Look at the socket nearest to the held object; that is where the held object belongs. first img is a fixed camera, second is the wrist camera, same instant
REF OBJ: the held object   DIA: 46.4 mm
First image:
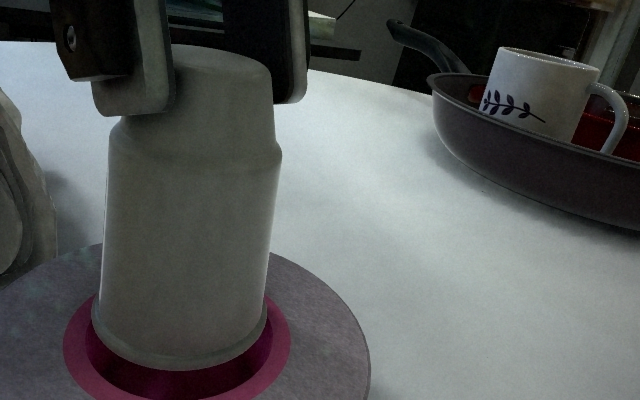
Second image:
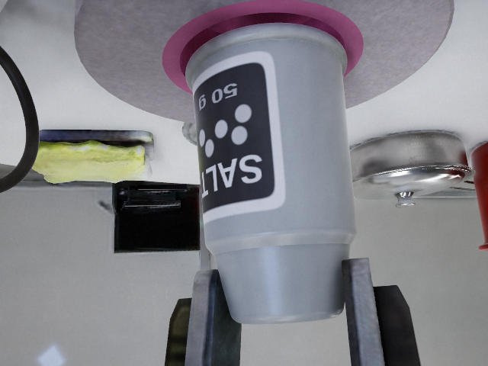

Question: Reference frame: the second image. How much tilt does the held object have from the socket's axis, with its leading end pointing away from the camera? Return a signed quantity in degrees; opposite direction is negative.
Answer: 0
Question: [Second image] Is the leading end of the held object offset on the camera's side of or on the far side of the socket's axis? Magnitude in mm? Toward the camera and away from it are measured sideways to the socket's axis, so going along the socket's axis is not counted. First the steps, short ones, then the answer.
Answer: The second image: leading end at (265, 66), socket at (262, 63)
The first image: leading end at (182, 313), socket at (184, 329)
Let g be the gap along the axis, d the offset away from the second image's camera, and s the offset to the right in the second image
s ≈ 0.8 mm
In the second image it looks 1.0 mm out along the axis: 0.87 g + 0.49 d = 1.0
In the first image it looks 4.5 mm out along the axis: 0.76 g - 0.58 d + 0.28 s = 4.5
Solving: g = 3.1 mm, d = -3.4 mm
So: 3.4 mm to the camera's side
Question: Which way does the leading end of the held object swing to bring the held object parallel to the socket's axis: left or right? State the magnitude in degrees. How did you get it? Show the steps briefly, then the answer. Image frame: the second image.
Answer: Leading end at (265, 66)
50 mm back along its center line: (280, 237)
If it were straight, that would be at (278, 237)
The difference has a component of 1.8 px right
At about 3.79 px/mm, that's 1.8 / 3.79 = 0.5 mm
Its rear end leans asin(0.5 / 50) = 1° that way, so its leading end points left
So: 1° right
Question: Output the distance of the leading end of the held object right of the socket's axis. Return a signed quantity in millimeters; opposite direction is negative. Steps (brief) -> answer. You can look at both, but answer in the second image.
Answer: Leading end at (265, 66), socket at (262, 63)
Gap along the axis ≈ 3.0 mm
Pushed straight in, it lands at (264, 57)
Its miss has a component of 2.8 px right
Scale that way ≈ 3.37 px/mm
Offset = 2.8 / 3.37 = 0.8 mm
So: 0.8
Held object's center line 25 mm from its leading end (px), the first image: (190, 235)
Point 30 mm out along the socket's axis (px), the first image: (192, 235)
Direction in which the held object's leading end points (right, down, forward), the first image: [-0.19, 0.89, 0.40]
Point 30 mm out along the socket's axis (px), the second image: (269, 158)
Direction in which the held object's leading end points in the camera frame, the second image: [-0.07, -0.97, 0.24]
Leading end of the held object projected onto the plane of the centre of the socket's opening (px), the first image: (182, 321)
